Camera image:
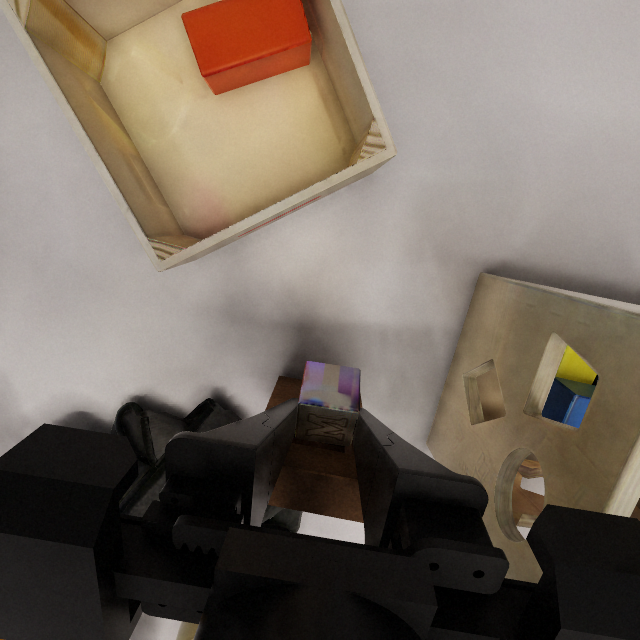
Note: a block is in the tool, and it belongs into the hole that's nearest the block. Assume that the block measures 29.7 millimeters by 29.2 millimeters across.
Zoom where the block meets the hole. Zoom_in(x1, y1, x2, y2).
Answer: zoom_in(260, 350, 400, 490)
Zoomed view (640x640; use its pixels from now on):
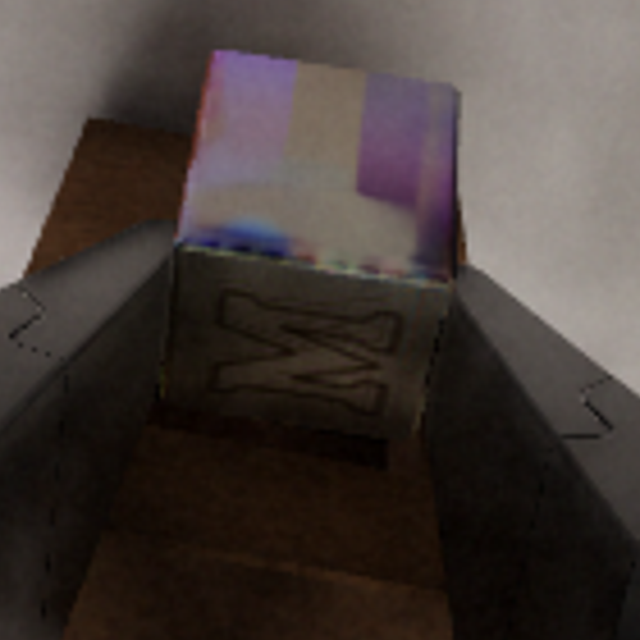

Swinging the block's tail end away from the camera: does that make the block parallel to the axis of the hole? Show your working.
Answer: If it were straight, the block would be seen about 61° from end-on
It's seen about 36° from end-on
Its tail end leans 61 - 36 = 25° toward the camera, so its leading end points away from the camera
=> Yes

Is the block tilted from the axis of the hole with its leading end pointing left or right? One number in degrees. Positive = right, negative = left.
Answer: +1

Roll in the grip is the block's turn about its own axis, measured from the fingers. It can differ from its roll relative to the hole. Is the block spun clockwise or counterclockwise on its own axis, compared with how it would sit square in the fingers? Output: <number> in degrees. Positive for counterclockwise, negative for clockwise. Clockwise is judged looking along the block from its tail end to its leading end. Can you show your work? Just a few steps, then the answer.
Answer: Across its leading end, its midline runs from (176, 302) to (418, 338)
Square in the fingers, that would run from (177, 301) to (418, 339)
So it's rolled about 1° counterclockwise
=> +1

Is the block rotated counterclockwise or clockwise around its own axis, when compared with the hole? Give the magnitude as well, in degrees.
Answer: 0°
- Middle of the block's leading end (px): (297, 320)
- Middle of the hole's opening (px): (285, 371)
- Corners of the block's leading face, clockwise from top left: (193, 207), (422, 241), (414, 446), (157, 408)
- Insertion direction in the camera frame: [-0.18, 0.95, 0.25]
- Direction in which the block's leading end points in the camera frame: [-0.10, 0.77, 0.63]
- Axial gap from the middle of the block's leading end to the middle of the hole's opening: 7.2 mm
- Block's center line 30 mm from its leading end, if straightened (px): (344, 93)
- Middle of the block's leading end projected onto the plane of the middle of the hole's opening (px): (286, 372)
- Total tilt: 25°
